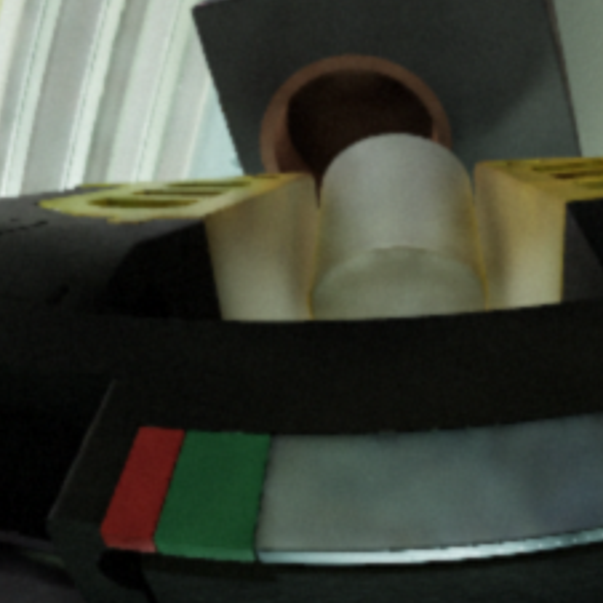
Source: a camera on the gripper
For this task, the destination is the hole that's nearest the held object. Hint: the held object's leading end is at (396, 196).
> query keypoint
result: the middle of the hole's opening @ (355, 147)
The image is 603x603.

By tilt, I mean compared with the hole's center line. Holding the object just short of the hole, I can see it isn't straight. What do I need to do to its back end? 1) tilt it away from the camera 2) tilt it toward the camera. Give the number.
2
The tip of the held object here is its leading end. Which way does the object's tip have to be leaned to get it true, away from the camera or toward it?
Away
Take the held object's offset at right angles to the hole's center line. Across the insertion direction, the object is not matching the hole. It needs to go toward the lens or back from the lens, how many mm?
Toward the lens, 4.6 mm.
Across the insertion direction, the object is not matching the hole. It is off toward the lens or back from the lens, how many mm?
Back from the lens, 4.6 mm.
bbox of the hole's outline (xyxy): [273, 68, 438, 221]
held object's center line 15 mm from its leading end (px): (397, 258)
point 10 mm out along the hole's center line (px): (351, 169)
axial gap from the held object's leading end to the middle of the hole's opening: 8.6 mm
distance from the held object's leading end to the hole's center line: 8.6 mm
